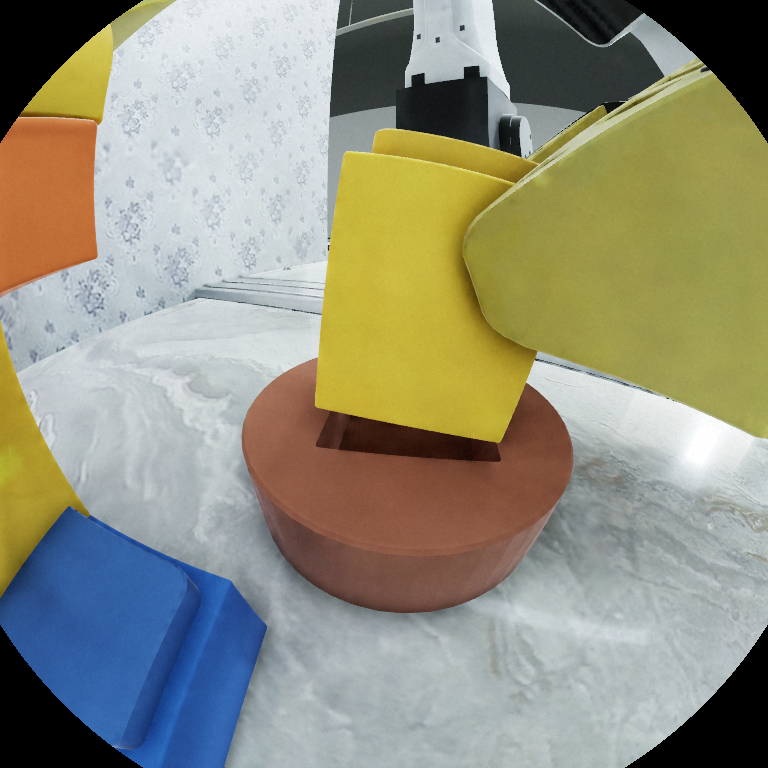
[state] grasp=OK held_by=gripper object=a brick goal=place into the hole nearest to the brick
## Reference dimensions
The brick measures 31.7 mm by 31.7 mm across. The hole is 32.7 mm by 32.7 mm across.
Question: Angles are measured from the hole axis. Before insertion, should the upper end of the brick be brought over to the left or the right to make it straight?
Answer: left
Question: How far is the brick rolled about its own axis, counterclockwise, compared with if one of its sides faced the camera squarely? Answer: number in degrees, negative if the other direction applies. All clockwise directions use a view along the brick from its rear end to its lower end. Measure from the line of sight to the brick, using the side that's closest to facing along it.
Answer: +4
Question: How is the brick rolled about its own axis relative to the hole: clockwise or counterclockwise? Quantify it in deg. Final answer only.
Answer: 0 degrees
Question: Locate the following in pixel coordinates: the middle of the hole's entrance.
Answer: (411, 405)
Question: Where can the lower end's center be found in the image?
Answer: (412, 382)
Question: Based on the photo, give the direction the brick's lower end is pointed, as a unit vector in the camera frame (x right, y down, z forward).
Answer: [-0.16, 0.86, 0.48]
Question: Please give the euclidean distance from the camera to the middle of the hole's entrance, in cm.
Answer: 6.6 cm
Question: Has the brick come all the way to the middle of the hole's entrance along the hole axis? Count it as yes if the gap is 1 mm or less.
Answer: no
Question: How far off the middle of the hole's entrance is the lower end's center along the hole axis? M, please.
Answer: 0.006 m
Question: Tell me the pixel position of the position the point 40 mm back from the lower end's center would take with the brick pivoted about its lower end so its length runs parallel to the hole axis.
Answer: (426, 174)
